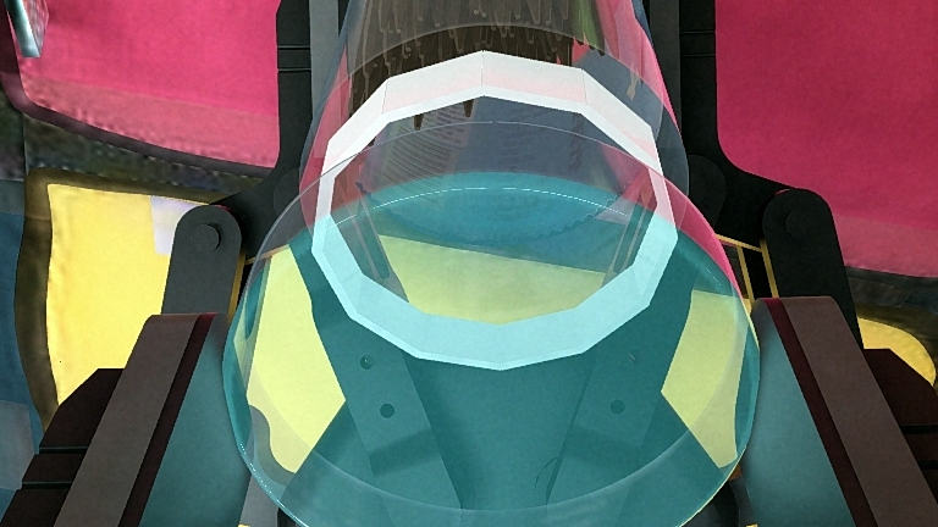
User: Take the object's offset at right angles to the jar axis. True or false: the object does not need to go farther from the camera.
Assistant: False
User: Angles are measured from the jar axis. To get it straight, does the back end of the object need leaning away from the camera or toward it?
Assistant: Away from the camera
